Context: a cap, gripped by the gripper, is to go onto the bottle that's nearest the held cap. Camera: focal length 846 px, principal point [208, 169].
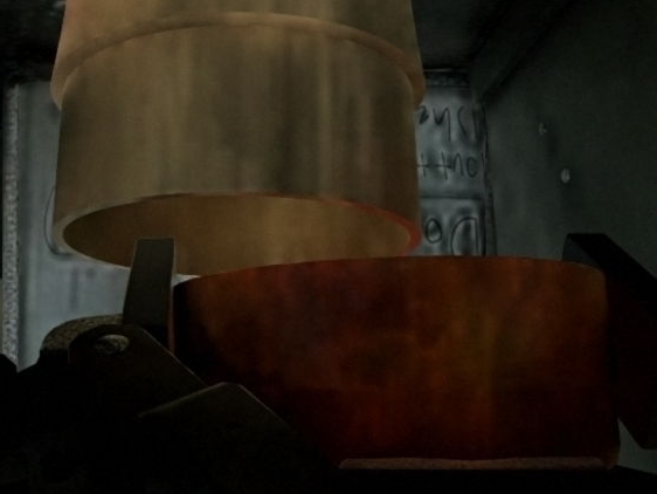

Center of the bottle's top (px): [234, 244]
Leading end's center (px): [376, 288]
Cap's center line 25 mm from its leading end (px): [385, 432]
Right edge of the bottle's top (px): [421, 243]
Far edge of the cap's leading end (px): [362, 308]
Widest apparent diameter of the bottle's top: 371 px
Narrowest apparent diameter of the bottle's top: 88 px
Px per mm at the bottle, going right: 5.2
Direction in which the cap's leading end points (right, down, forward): [-0.01, -0.97, 0.26]
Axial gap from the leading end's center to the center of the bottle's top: 8.9 mm
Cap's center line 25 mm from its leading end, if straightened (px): [382, 432]
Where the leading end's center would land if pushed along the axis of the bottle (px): [374, 240]

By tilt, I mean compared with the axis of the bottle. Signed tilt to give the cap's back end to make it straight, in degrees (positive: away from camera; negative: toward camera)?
-4°

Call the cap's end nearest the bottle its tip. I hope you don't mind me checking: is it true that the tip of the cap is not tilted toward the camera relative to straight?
No

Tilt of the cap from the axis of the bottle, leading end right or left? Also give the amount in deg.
Left, 1°

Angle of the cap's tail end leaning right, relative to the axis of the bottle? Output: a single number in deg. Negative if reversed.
1
